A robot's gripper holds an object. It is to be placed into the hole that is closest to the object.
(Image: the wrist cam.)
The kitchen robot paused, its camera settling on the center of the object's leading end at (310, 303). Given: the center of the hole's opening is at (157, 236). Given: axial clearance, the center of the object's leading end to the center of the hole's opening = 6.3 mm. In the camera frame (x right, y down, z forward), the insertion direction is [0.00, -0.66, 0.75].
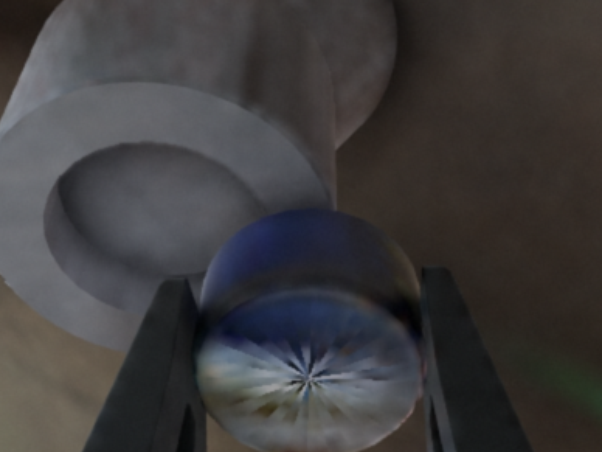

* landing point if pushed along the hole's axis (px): (311, 272)
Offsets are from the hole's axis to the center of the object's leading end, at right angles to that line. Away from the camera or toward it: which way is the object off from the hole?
away
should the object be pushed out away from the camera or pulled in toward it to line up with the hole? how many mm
pulled in toward the camera, 3.8 mm
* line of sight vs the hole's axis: 40°
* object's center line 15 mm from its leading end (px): (309, 372)
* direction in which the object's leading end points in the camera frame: [0.00, -0.56, 0.83]
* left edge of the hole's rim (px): (42, 224)
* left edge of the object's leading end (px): (201, 291)
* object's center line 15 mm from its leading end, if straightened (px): (310, 384)
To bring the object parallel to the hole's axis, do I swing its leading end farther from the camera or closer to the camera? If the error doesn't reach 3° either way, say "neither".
closer
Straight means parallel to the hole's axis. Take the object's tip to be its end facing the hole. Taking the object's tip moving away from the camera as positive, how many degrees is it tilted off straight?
8°
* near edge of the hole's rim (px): (160, 142)
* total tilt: 8°
